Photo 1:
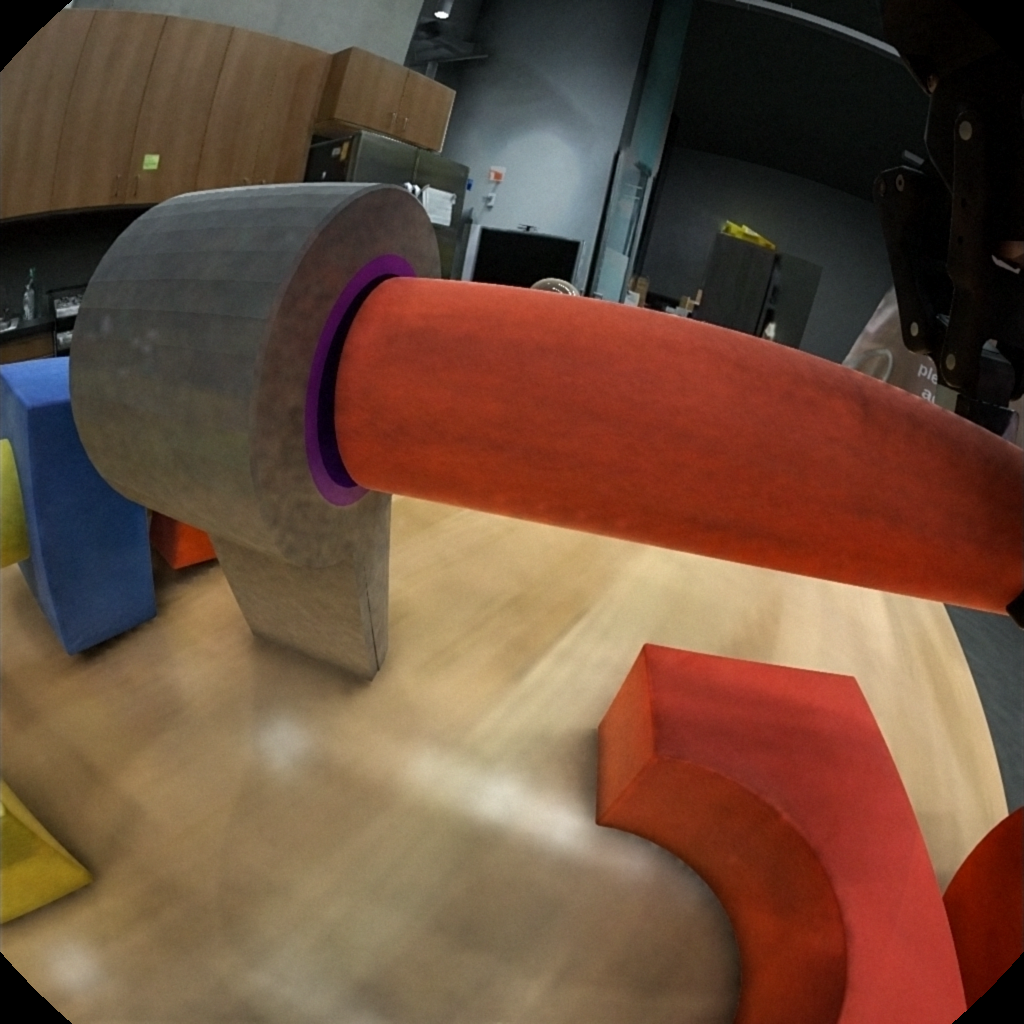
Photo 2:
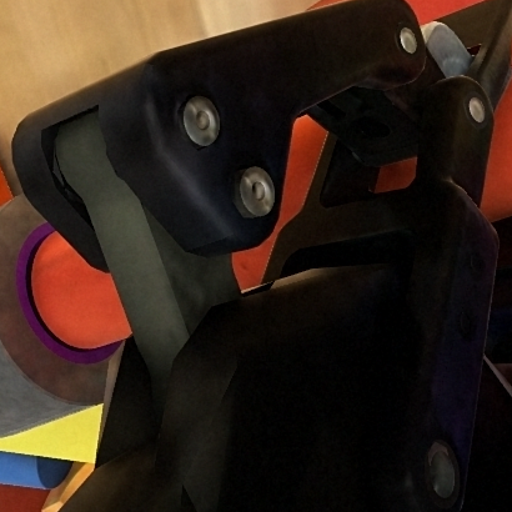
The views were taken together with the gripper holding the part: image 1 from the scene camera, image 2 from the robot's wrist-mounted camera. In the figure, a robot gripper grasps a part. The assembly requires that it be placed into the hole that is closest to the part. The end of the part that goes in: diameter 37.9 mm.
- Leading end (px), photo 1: [388, 383]
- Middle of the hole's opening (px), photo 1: [375, 381]
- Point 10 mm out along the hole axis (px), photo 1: [428, 392]
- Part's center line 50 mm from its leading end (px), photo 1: [679, 434]
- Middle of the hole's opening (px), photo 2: [77, 289]
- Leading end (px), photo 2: [81, 286]
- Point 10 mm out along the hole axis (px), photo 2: [98, 278]
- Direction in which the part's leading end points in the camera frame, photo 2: [-0.74, 0.38, 0.55]
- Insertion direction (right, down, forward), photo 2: [-0.75, 0.44, 0.49]
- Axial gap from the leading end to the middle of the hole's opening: 2 mm
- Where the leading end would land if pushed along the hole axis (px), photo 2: [76, 288]
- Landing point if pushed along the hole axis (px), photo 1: [376, 381]
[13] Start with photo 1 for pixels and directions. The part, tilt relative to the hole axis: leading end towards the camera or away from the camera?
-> Away
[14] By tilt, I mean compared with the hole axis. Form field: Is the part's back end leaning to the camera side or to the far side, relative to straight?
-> The back end leans 2° to the camera side.
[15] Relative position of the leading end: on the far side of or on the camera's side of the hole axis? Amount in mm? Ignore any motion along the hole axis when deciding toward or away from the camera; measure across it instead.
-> 0 mm
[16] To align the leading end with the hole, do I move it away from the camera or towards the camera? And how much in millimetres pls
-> 0 mm
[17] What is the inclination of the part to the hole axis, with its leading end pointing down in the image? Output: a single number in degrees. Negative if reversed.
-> +4
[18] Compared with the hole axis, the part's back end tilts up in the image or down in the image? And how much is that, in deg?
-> Up, 4 degrees
